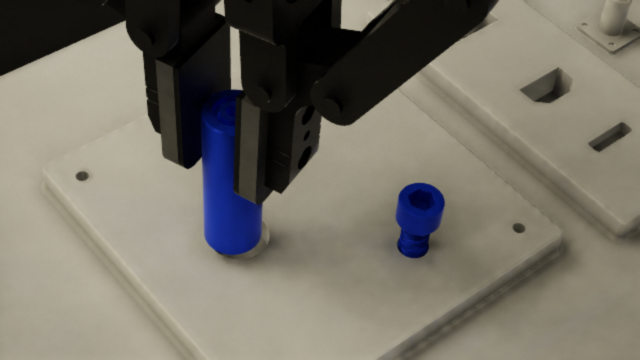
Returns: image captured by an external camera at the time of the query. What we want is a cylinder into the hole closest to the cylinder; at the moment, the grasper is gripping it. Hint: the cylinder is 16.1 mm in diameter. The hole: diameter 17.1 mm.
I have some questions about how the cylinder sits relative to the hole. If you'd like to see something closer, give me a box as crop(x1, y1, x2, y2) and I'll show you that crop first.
crop(110, 60, 340, 290)
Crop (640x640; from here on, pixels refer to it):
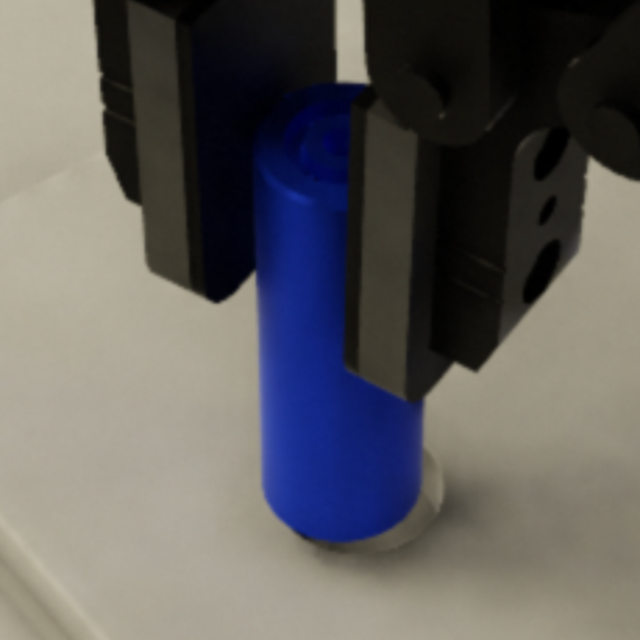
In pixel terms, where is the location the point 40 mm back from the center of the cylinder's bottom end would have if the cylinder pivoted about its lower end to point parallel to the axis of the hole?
(347, 204)
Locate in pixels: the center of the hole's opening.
(358, 486)
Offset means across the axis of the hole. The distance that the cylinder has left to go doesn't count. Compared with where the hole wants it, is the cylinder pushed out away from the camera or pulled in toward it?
Pulled in
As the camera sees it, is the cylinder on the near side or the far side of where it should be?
the near side
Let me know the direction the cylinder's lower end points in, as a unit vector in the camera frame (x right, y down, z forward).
[-0.05, 0.65, 0.76]
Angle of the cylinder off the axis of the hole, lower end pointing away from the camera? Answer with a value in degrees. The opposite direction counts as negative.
+1
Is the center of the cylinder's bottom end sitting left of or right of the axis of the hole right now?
left
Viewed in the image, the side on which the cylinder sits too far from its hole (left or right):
Left
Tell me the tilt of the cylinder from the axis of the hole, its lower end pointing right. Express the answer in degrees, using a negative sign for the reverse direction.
+1
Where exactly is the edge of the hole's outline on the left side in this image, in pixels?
(272, 484)
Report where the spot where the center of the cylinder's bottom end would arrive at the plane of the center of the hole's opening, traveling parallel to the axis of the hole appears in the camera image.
(341, 504)
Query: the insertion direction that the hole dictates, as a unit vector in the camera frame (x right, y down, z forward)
[-0.07, 0.67, 0.74]
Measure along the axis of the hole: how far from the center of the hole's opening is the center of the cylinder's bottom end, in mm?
3.7 mm
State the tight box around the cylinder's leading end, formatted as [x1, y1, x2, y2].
[261, 419, 421, 544]
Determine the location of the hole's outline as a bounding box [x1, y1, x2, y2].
[273, 421, 442, 552]
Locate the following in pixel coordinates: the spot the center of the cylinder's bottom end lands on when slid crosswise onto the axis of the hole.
(358, 462)
